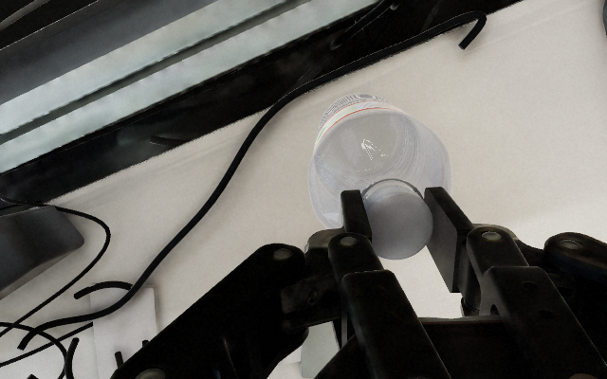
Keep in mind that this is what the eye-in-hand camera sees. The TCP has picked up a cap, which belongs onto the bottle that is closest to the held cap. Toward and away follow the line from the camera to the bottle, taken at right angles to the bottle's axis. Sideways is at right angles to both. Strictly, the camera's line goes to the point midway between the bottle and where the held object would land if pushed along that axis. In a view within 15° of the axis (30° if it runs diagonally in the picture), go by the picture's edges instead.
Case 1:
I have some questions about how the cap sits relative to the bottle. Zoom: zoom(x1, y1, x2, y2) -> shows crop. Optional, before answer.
zoom(330, 130, 460, 260)
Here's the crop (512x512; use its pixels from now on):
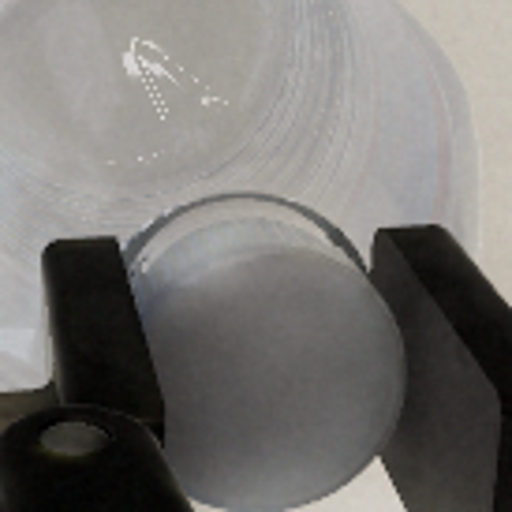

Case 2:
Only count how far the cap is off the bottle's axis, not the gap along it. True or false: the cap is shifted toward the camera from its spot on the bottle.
False

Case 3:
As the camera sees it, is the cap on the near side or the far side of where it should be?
the far side

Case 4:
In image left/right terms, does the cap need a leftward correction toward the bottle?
No

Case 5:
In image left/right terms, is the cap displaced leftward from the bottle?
Yes

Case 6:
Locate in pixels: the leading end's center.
(233, 326)

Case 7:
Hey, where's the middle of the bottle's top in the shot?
(229, 295)

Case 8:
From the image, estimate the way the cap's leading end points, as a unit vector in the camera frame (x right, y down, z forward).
[0.01, -0.28, 0.96]

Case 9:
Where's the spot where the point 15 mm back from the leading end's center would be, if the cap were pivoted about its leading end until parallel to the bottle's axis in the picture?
(254, 379)

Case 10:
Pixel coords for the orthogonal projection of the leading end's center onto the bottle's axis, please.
(234, 306)

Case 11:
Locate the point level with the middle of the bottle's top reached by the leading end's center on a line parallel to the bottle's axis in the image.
(229, 314)
